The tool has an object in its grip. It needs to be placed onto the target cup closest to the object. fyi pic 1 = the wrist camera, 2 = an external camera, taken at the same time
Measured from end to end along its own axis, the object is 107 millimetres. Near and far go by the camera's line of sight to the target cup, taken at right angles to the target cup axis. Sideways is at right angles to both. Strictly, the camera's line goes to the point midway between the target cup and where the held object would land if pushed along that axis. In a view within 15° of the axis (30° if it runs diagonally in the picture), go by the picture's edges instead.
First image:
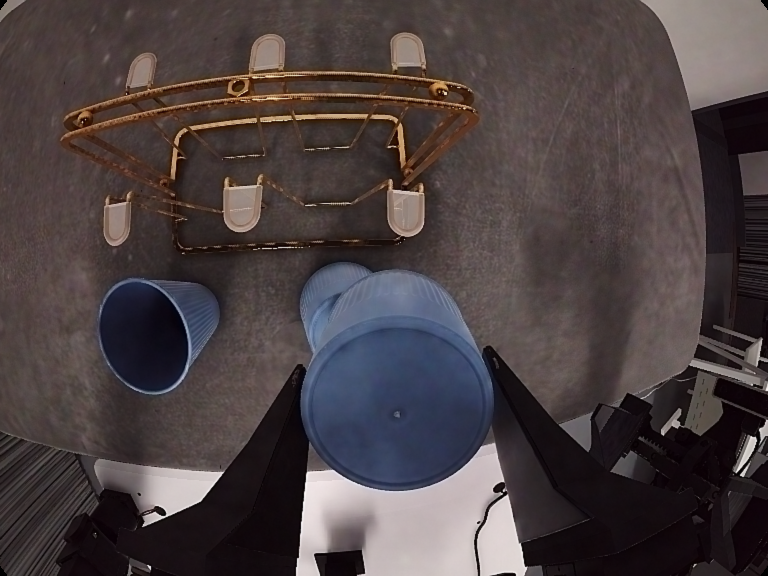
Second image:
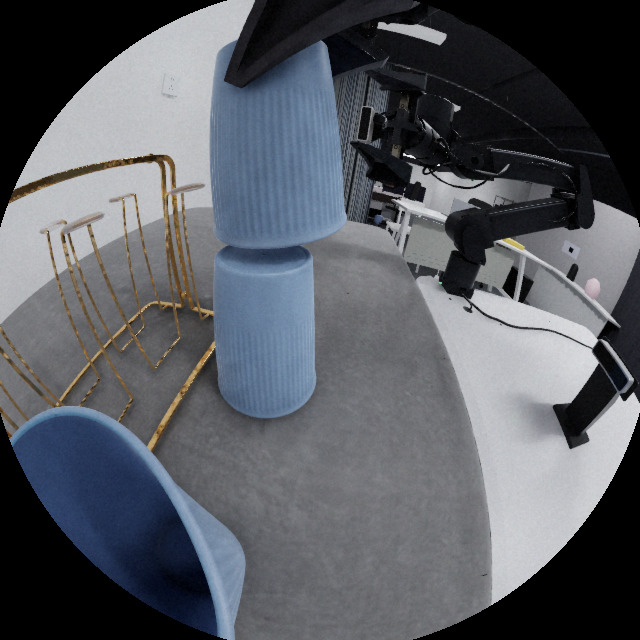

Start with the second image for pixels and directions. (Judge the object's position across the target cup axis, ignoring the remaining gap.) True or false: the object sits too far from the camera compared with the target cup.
True
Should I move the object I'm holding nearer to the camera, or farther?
I should move it nearer.
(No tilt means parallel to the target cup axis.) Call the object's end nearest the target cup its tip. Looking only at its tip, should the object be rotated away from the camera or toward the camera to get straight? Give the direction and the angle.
Toward the camera, 9°
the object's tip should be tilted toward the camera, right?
yes
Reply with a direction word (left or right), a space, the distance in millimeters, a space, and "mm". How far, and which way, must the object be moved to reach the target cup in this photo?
left 8.5 mm
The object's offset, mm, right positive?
8.5 mm
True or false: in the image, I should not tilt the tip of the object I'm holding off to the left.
False
